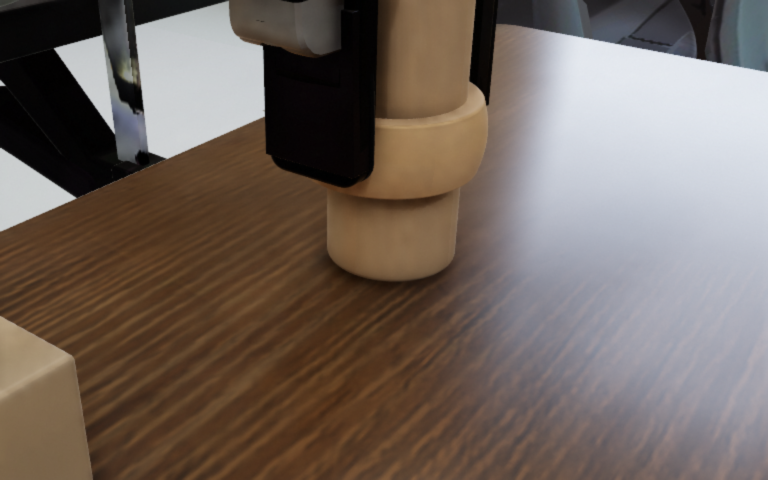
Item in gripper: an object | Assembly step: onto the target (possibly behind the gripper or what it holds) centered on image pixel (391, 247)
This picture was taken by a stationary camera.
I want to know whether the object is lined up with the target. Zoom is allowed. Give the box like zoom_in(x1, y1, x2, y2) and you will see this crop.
zoom_in(250, 30, 570, 350)
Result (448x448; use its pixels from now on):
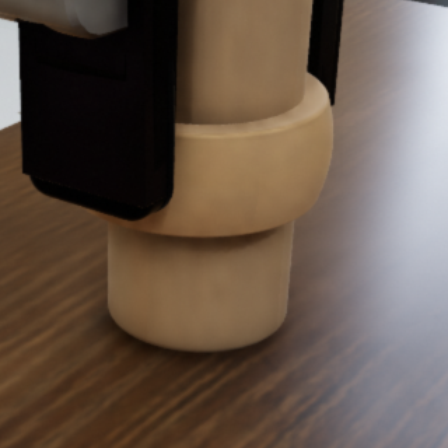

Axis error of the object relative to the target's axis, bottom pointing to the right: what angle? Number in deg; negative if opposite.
-1

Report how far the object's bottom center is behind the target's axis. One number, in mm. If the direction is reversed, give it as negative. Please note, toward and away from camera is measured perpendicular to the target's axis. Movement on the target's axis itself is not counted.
0.0

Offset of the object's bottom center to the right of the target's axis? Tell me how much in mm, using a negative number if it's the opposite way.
-1.9

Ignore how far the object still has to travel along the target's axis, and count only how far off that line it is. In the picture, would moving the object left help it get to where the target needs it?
No
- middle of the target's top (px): (197, 304)
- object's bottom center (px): (190, 182)
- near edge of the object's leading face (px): (187, 239)
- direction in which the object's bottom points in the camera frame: [-0.04, 0.88, 0.48]
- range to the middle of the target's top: 20.7 cm

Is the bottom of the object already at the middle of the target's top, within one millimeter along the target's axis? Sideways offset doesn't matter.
no
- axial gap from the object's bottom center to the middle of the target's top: 21.5 mm
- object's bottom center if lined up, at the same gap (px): (203, 183)
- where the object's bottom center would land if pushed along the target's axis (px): (186, 303)
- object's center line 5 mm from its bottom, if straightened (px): (192, 152)
